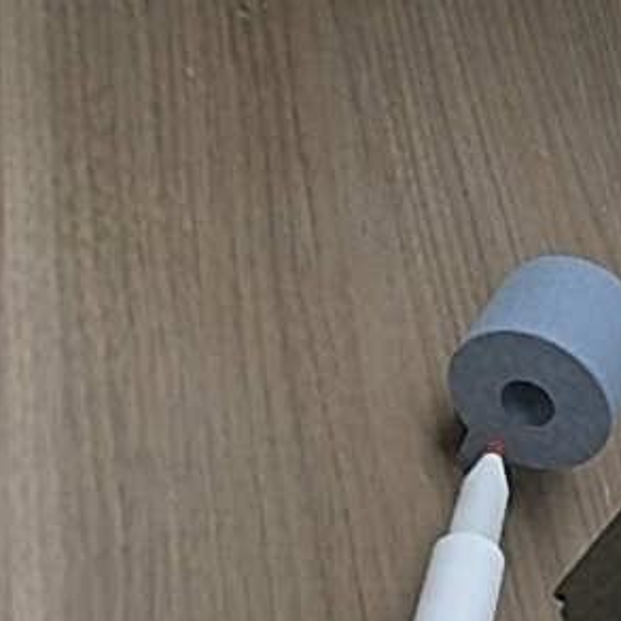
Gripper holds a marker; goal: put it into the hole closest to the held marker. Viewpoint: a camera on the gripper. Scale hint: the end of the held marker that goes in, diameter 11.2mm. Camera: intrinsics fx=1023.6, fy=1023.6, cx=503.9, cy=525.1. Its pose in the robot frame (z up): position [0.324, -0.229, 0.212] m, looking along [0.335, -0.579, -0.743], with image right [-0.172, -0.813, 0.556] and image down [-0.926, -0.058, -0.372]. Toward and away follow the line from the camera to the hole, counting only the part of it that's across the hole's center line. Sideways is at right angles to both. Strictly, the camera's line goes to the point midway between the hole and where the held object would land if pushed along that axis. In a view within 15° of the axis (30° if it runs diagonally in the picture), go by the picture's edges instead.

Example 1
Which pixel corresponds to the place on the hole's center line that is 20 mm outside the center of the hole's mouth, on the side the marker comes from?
x=497, y=455
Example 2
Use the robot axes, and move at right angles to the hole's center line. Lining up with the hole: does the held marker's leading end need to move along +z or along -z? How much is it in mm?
+z, 3.9 mm
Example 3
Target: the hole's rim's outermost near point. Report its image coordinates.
x=538, y=385
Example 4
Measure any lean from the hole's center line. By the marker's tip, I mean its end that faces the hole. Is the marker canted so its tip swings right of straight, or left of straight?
Left
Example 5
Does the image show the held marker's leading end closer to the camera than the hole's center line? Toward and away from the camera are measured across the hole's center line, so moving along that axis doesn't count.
No
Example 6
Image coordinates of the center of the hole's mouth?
x=527, y=403
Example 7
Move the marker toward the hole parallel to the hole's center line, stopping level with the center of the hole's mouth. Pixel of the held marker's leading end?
x=516, y=408
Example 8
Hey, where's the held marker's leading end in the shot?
x=496, y=441
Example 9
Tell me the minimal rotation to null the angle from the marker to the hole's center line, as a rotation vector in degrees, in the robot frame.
[-6, -7, -10]
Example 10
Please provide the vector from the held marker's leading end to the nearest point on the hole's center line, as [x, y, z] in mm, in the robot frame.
[-0.5, -0.6, 3.9]
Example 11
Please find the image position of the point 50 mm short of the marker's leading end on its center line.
x=459, y=597
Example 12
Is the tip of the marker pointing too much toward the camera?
No
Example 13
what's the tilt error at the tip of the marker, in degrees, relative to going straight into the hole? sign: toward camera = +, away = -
-6.5°
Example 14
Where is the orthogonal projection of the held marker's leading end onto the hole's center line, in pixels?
x=507, y=437
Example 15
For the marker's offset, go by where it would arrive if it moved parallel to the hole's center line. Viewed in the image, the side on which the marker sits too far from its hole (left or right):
Left
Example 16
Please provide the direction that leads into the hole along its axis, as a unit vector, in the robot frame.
[0.78, -0.63, 0.00]
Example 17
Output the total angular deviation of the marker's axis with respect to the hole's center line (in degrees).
13.4°
